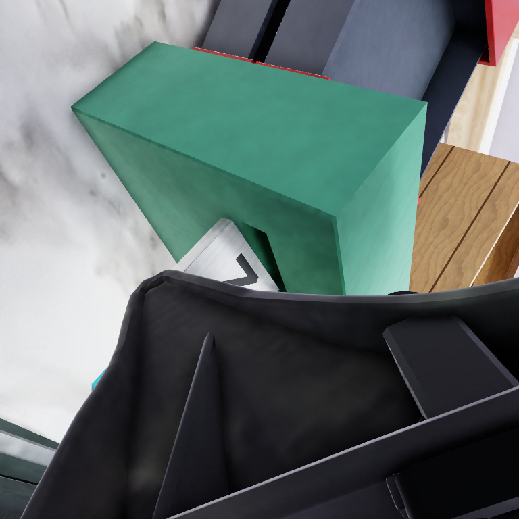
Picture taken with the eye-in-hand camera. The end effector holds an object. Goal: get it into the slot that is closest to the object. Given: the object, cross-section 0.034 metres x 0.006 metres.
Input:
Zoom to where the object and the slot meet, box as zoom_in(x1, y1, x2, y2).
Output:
zoom_in(170, 180, 320, 330)
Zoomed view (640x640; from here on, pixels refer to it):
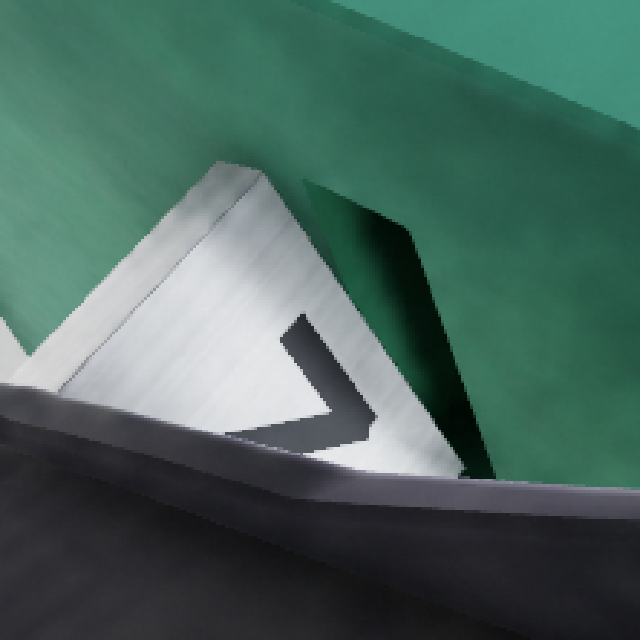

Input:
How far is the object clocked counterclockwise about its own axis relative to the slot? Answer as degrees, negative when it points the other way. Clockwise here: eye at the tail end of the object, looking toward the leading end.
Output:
19.3

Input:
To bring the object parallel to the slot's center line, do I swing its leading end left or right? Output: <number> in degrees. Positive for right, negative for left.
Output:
-0.7

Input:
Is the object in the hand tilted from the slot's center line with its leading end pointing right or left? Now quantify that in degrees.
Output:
right, 0.7°

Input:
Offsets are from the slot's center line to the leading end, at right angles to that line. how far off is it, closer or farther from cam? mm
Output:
farther, 2 mm

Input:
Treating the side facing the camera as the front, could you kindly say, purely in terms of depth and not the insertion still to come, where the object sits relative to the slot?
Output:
Behind it

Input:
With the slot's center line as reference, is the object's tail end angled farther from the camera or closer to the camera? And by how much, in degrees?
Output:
0.0°
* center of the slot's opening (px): [412, 354]
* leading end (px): [349, 321]
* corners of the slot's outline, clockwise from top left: [299, 175], [409, 228], [506, 505], [414, 453]
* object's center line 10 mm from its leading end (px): [268, 412]
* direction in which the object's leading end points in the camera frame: [0.62, -0.71, 0.34]
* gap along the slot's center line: 1 mm
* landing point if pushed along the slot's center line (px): [353, 316]
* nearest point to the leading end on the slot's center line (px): [408, 359]
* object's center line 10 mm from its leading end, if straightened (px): [269, 413]
